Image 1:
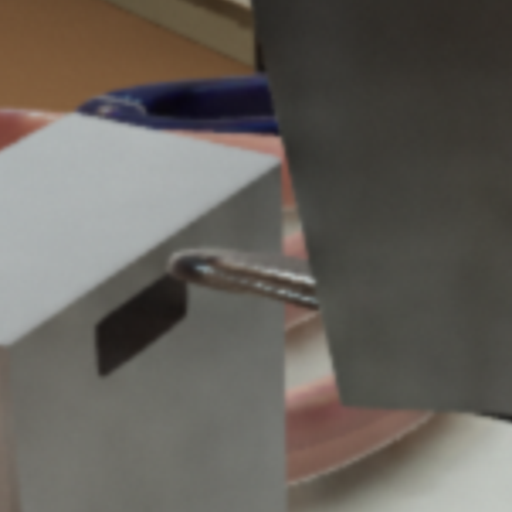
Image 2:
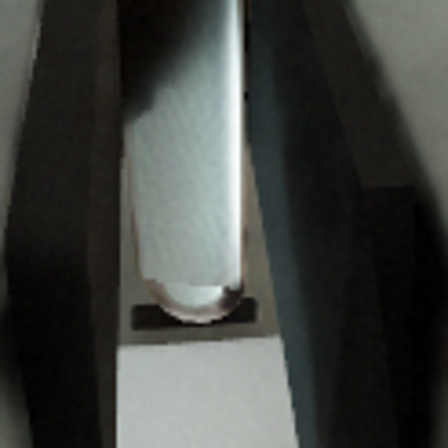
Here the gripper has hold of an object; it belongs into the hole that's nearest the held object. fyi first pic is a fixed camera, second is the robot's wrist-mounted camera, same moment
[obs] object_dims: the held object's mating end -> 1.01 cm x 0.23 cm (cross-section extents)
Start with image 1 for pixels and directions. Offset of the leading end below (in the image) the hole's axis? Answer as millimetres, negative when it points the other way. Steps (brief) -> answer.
Leading end at (177, 256), hole at (143, 319)
Gap along the axis ≈ 2.8 mm
Pushed straight in, it lands at (142, 248)
Its miss has a component of 69.2 px up in the image
Scale that way ≈ 14.22 px/mm
Offset = 69.2 / 14.22 = 4.9 mm
Answer: -4.9

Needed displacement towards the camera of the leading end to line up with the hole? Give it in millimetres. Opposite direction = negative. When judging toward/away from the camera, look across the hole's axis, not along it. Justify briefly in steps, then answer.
Image 1: leading end at (177, 256), hole at (143, 319)
Image 2: leading end at (195, 321), hole at (194, 313)
Let g be the gap along the axis, d the offset away from image 1's camera, and s the offset downward in image 1
s ≈ -4.9 mm
In image 1 it looks 1.3 mm out along the axis: 0.88 g + 0.47 d + 0.01 s = 1.3
In image 2 it looks 0.0 mm across the axis (right is positive): -0.9 d + 0.43 s = 0.0
Solving: g = 2.8 mm, d = -2.3 mm
Answer: -2.3

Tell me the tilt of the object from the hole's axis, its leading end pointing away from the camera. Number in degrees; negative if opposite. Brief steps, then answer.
If it were straight, the object would be seen about 62° from end-on
It's seen about 63° from end-on
Its back end leans 63 - 62 = 1° away from the camera, so its leading end points towards the camera
Answer: -1

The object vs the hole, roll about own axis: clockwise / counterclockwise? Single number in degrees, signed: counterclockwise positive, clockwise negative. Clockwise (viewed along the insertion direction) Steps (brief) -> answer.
Across its leading end, its midline runs from (175, 268) to (179, 244)
Matched to the hole, that would run from (177, 267) to (177, 245)
So it's rolled about 19° clockwise
Answer: -19

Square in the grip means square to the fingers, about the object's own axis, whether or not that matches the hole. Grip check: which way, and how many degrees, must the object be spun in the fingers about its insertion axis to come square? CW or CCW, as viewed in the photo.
CCW 18°

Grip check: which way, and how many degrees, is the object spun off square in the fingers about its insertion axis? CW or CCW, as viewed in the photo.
CW 18°
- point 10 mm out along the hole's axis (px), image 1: (270, 349)
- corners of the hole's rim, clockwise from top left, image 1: (94, 323), (186, 259), (188, 316), (98, 383)
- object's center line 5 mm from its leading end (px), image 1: (242, 271)
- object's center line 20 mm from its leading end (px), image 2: (183, 114)
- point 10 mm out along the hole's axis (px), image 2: (191, 222)
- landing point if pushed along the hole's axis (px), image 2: (195, 346)
